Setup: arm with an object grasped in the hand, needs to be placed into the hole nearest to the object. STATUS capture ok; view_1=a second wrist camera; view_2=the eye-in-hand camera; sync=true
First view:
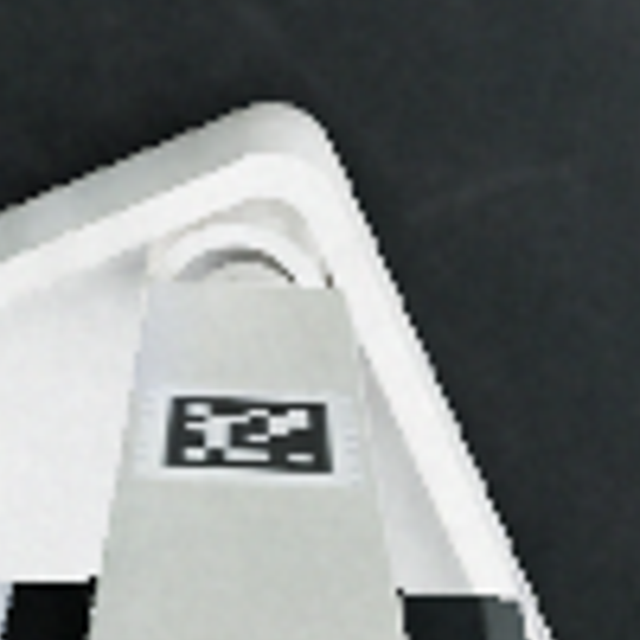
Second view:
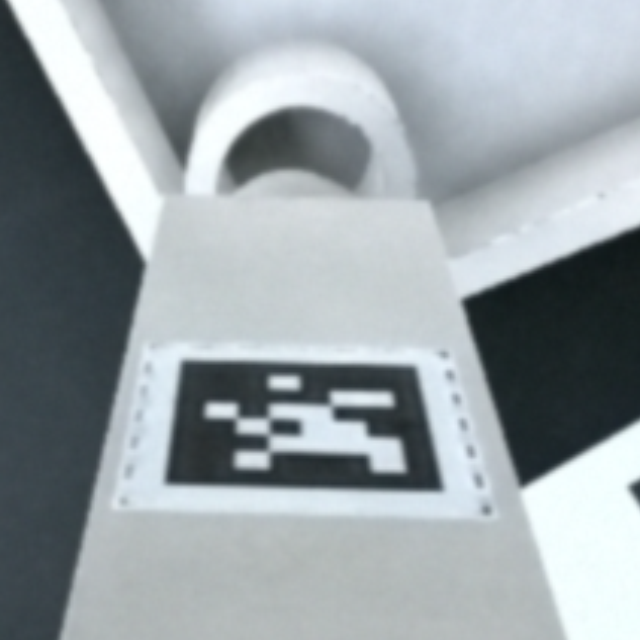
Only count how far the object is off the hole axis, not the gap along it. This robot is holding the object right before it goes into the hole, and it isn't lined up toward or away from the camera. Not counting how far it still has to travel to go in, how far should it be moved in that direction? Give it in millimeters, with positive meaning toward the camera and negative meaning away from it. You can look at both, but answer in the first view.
-3.3 mm
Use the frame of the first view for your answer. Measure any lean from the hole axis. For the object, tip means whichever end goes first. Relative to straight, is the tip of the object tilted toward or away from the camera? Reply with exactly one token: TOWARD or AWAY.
AWAY
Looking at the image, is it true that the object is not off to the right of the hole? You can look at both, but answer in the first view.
No
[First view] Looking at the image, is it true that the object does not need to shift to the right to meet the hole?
Yes
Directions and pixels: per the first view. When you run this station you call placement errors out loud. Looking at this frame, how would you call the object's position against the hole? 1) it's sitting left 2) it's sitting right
2
